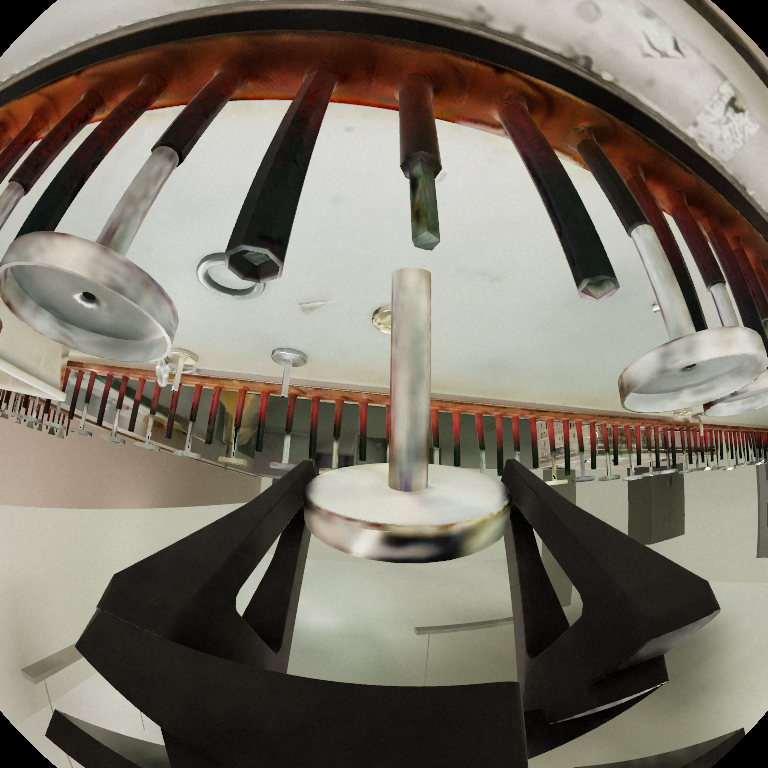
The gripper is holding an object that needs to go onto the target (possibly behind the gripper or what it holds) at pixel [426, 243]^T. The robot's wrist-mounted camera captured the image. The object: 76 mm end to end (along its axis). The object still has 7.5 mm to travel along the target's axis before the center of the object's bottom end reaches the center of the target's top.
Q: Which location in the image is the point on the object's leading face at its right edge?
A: (431, 274)
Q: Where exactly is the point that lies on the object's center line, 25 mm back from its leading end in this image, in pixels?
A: (410, 352)
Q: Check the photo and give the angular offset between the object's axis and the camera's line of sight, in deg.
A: 72
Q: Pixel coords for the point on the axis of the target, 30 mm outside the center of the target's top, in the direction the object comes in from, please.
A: (426, 326)
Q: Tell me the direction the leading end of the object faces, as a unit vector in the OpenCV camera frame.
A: [0.02, -1.00, -0.01]
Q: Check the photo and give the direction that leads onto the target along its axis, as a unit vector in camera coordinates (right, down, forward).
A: [0.05, -0.95, 0.32]
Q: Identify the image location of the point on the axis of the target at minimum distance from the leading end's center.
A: (426, 261)
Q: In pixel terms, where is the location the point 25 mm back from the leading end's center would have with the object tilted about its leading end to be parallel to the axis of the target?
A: (409, 345)
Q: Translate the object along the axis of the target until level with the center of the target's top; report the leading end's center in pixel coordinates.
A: (411, 255)
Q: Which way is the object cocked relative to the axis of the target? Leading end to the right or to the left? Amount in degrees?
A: 0°
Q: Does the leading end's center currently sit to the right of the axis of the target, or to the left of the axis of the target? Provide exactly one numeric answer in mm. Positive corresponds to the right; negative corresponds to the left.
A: -4.6
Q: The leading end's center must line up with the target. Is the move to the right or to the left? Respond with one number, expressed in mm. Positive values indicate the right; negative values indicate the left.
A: +4.6
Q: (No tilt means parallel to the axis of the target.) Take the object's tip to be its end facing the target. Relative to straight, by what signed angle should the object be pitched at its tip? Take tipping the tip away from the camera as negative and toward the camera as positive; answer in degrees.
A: -20°
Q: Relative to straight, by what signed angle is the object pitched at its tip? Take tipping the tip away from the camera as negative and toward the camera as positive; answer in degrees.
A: +20°
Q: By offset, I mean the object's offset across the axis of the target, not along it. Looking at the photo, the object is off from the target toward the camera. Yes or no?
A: No
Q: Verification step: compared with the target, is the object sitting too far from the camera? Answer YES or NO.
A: YES
